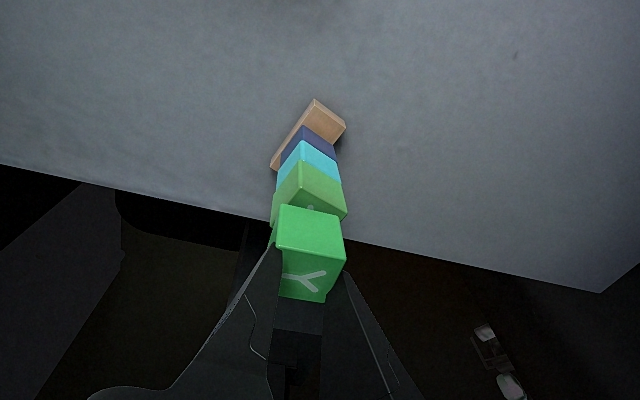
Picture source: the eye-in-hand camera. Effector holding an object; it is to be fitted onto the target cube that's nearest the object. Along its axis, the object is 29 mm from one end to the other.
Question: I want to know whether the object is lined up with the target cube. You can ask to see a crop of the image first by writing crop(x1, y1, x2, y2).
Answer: crop(220, 150, 400, 330)
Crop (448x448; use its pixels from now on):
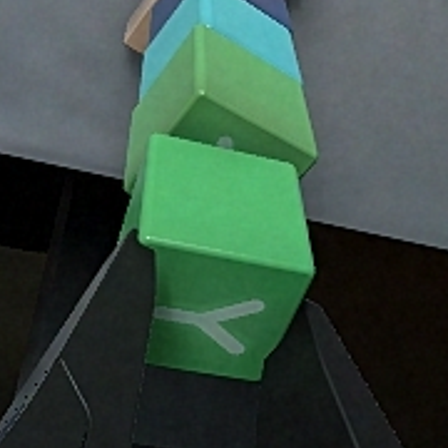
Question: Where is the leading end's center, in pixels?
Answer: (204,204)
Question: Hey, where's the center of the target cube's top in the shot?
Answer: (220,175)
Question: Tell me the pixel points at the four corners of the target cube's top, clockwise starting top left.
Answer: (199,88), (323,157), (238,249), (118,193)
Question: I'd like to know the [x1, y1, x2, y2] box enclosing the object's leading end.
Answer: [116, 128, 298, 269]
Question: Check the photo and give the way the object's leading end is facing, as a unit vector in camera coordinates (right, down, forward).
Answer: [-0.06, -0.55, 0.83]
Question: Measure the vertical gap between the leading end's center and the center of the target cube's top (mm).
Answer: 3.1 mm
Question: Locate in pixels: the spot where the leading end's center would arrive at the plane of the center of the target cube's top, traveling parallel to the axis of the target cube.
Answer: (204,194)
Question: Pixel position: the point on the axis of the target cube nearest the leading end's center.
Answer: (221,185)
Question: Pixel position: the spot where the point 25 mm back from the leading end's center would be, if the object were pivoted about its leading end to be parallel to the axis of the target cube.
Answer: (207,299)
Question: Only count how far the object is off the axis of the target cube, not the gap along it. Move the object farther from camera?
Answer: No
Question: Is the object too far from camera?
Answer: Yes
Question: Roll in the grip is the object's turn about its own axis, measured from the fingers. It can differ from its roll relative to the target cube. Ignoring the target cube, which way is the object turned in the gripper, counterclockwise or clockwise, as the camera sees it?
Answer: It's turned counterclockwise in the gripper.
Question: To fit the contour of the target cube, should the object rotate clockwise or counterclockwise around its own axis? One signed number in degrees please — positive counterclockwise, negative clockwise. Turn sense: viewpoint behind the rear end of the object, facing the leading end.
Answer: -18
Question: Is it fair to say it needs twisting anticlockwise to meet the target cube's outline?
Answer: No
